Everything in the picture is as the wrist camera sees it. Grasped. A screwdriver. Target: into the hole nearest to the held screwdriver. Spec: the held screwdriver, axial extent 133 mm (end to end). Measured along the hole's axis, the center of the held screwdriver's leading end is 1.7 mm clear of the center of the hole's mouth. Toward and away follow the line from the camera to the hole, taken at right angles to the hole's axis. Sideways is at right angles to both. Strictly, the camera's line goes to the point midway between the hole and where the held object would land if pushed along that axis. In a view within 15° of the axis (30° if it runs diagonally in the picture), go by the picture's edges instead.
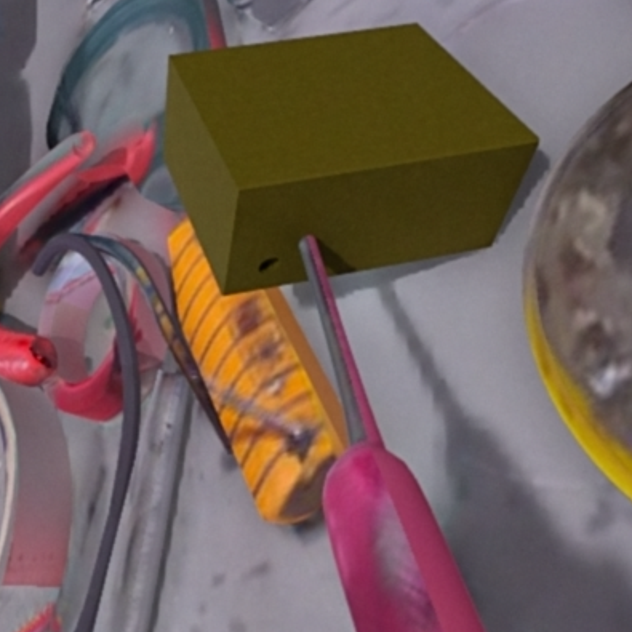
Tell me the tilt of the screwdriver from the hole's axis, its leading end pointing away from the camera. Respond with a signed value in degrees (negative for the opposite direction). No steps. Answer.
19.0
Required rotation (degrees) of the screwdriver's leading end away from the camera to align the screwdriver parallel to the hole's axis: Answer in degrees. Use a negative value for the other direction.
-19.0
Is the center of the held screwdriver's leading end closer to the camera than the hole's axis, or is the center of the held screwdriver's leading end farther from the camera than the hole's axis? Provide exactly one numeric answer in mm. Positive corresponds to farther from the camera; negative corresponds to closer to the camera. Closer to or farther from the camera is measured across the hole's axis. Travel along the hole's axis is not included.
-3.8
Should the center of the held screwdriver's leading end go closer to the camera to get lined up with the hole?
no
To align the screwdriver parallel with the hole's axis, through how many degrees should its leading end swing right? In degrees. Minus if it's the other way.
-7.1
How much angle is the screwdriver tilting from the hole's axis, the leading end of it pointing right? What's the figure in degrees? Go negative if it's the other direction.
7.1
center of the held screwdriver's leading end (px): (307, 242)
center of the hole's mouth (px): (269, 265)
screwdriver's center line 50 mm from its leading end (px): (372, 428)
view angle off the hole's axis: 55.2 degrees
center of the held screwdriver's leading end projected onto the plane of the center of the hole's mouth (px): (303, 237)
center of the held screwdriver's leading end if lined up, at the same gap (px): (272, 271)
